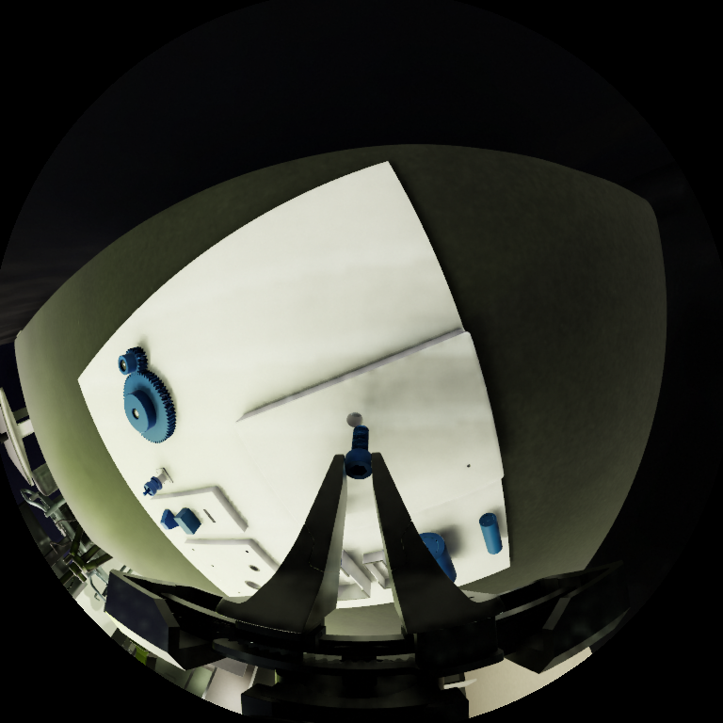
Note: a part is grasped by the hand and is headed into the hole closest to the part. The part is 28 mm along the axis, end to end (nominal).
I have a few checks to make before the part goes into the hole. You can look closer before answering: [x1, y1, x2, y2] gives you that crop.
[330, 390, 430, 490]
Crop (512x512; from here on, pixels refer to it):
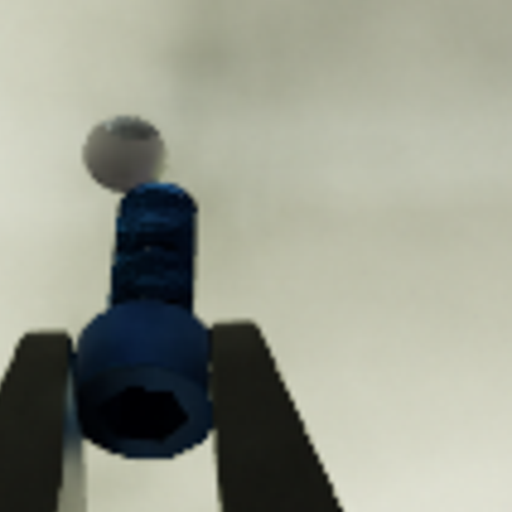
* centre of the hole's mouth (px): (125, 155)
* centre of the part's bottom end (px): (157, 209)
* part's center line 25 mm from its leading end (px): (145, 387)
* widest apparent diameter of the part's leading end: 80 px
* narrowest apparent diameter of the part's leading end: 61 px
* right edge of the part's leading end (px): (197, 214)
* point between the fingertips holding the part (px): (130, 348)
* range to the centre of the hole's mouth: 14.3 cm
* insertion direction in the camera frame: [0.05, -0.20, 0.98]
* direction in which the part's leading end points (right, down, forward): [0.04, -0.40, 0.92]
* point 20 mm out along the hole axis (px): (109, 243)
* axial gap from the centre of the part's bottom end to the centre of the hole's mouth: 10 mm
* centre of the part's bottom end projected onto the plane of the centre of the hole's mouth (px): (162, 168)
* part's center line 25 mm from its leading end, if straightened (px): (141, 342)

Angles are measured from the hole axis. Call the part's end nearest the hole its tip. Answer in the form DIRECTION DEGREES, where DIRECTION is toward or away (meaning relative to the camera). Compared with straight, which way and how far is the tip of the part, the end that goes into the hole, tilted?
toward 11

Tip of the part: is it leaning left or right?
Left.

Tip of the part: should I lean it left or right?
Right.

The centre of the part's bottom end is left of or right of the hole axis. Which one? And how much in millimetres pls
right, 4 mm

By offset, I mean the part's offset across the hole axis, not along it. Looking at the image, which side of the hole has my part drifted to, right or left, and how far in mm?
Right, 4 mm

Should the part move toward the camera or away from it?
toward
